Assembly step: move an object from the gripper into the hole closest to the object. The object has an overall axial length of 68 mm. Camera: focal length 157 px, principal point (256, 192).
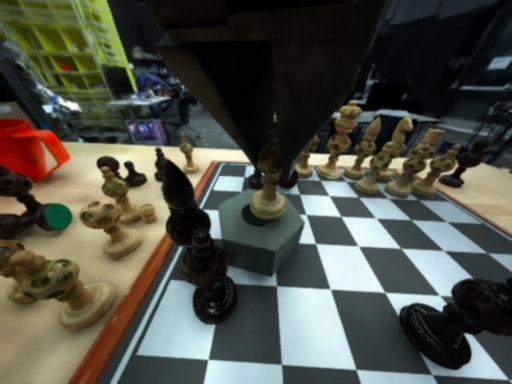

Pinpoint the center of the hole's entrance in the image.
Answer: (259, 213)
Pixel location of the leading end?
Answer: (267, 208)
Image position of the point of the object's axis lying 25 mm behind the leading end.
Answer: (270, 183)
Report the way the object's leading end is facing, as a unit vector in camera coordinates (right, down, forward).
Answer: [-0.04, 0.81, 0.58]
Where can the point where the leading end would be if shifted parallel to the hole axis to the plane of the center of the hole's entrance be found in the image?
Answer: (267, 212)
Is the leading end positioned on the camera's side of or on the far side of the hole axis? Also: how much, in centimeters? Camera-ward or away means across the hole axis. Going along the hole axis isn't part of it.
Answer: 0.09 cm to the far side
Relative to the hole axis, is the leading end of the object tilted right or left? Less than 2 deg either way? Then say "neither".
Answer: neither
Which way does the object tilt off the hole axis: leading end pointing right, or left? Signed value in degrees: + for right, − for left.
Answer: -1
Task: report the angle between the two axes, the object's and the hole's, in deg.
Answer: 1
